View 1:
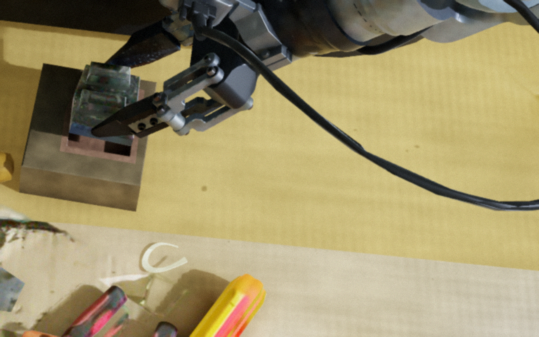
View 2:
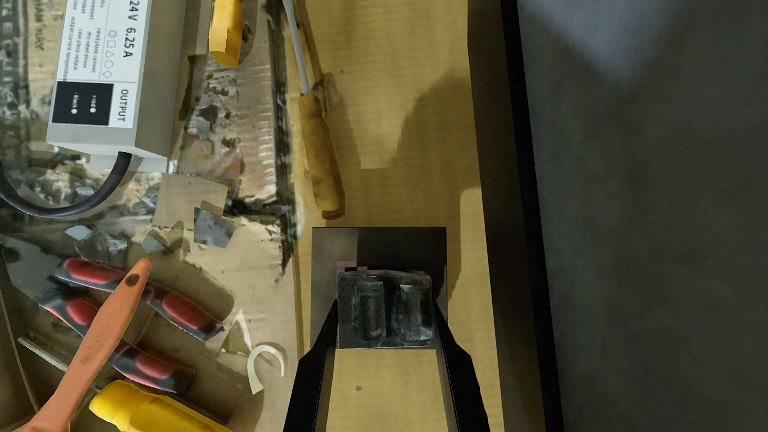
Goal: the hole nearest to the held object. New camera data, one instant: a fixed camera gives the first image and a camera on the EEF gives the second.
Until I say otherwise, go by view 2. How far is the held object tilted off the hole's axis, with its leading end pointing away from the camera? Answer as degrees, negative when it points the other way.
-5.5
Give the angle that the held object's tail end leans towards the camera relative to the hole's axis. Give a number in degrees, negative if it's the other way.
-5.5
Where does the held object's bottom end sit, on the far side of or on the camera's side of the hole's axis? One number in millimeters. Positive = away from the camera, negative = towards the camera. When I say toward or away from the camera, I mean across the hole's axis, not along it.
-0.3
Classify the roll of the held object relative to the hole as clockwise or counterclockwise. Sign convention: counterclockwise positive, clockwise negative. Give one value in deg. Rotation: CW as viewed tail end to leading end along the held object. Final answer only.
0.9
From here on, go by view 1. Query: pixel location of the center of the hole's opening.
(102, 119)
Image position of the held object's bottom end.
(103, 109)
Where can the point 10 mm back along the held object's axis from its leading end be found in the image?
(106, 100)
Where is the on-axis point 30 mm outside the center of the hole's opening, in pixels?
(106, 92)
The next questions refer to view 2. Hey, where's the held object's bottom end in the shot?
(384, 304)
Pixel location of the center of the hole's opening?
(385, 298)
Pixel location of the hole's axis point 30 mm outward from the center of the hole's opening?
(384, 315)
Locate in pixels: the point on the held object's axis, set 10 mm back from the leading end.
(384, 311)
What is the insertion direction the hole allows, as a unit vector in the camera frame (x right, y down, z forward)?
[0.02, 0.06, 1.00]
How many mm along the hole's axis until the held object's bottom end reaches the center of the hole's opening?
12.0 mm
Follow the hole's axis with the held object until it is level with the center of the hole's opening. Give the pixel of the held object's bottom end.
(385, 298)
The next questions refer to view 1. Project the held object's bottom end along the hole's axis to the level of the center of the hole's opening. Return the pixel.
(102, 119)
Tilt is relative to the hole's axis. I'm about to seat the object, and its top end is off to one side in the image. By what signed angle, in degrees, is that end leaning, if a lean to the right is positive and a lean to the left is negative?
5.5°
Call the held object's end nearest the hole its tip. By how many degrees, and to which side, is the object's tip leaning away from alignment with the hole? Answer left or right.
5.5 degrees, left
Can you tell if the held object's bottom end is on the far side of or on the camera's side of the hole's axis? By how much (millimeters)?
0.2 mm to the camera's side
